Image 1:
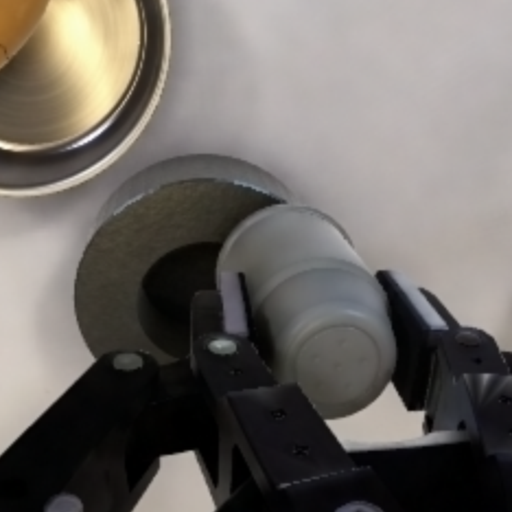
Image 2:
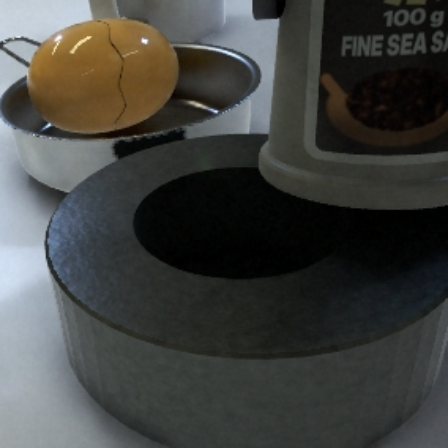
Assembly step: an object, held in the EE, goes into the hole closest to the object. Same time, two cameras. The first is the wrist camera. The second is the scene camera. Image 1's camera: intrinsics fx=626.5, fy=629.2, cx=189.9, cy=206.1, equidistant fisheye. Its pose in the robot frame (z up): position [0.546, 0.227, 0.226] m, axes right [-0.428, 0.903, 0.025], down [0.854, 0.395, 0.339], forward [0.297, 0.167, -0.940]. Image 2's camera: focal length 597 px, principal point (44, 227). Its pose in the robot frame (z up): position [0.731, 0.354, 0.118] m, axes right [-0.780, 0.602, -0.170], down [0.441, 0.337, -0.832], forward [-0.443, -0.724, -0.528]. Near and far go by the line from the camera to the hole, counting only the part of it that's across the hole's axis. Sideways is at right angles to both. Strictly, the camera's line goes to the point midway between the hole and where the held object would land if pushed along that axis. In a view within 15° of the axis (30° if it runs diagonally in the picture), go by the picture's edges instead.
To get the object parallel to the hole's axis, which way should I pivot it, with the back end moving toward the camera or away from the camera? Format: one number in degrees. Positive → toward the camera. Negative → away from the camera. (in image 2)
9

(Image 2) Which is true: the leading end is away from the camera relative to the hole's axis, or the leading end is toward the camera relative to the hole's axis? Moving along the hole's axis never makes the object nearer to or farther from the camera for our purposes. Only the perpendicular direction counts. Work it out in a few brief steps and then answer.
Image 2: leading end at (368, 172), hole at (235, 215)
Image 1: leading end at (286, 272), hole at (205, 305)
Let g be the gap along the axis, d the offset away from image 2's camera, and s the offset to the right in image 2
s ≈ 27.1 mm
In image 2 it looks 9.4 mm out along the axis: 0.84 g + 0.54 d - 0.06 s = 9.4
In image 1 it looks -7.7 mm out along the axis: 0.49 g - 0.87 d = -7.7
Solving: g = 5.5 mm, d = 11.9 mm
Answer: away

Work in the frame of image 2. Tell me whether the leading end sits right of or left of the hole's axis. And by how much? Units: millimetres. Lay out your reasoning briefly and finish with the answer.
Leading end at (368, 172), hole at (235, 215)
Gap along the axis ≈ 5.6 mm
Pushed straight in, it lands at (365, 193)
Its miss has a component of 128.7 px right
Scale that way ≈ 4.75 px/mm
Offset = 128.7 / 4.75 = 27.1 mm
Answer: right, 27.1 mm
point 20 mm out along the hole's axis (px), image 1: (208, 336)
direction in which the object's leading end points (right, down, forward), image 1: [-0.01, -0.18, 0.98]
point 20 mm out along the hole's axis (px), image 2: (234, 136)
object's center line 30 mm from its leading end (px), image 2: (383, 31)
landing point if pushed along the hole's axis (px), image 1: (283, 265)

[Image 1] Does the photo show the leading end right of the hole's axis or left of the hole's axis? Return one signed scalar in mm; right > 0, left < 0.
28.5

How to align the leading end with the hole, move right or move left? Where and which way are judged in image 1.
left
